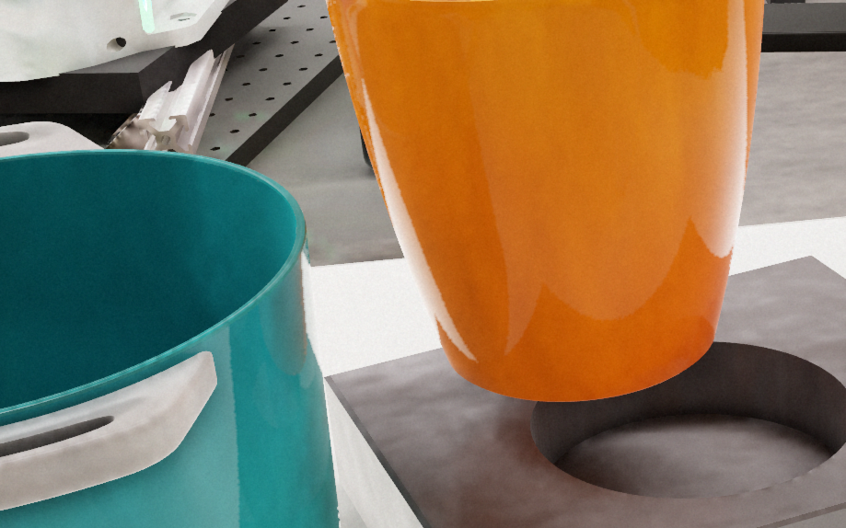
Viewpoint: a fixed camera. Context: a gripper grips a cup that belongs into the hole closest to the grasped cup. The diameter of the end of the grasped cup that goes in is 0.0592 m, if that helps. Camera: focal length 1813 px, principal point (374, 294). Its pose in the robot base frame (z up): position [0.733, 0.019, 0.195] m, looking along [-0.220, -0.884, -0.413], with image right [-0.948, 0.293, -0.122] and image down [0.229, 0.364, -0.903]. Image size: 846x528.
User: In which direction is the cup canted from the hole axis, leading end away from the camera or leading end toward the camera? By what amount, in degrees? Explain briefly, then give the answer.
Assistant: If it were straight, the cup would be seen about 64° from end-on
It's seen about 63° from end-on
Its top leans 64 - 63 = 1° toward the camera, so its leading end points away from the camera
=> 1° away
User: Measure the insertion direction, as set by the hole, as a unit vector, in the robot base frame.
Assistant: [0.00, 0.00, -1.00]
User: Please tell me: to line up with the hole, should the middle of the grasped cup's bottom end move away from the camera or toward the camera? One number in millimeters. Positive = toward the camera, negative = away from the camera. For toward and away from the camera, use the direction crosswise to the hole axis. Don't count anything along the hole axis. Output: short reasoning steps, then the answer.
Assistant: Leading end at (579, 340), hole at (690, 413)
Gap along the axis ≈ 13.6 mm
Pushed straight in, it lands at (585, 402)
Its miss has a component of 17.8 px away from the camera
Scale that way ≈ 2.52 px/mm
Offset = 17.8 / 2.52 = 7.1 mm
=> 7.1
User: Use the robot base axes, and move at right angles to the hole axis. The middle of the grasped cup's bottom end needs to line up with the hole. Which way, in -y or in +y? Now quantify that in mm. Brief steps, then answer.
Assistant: Move right ≈ 19.7 mm, along [-0.92, 0.39, 0.00]
Move away from the camera ≈ -7.1 mm, along [-0.39, -0.92, 0.00]
y: 19.7 × 0.39 + -7.1 × -0.92 = 14.2 mm
=> 14.2 mm +y
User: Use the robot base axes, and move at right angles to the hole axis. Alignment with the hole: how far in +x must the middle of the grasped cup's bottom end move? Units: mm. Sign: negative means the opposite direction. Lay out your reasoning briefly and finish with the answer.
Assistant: Move right ≈ 19.7 mm, along [-0.92, 0.39, 0.00]
Move away from the camera ≈ -7.1 mm, along [-0.39, -0.92, 0.00]
x: 19.7 × -0.92 + -7.1 × -0.39 = -15.4 mm
=> -15.4
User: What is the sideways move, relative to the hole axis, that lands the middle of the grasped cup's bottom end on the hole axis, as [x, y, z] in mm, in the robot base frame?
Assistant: [-15.5, 14.2, 0.0]
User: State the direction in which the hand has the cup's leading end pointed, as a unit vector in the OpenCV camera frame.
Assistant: [0.13, 0.90, 0.42]
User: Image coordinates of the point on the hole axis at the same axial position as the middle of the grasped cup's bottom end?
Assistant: (686, 350)
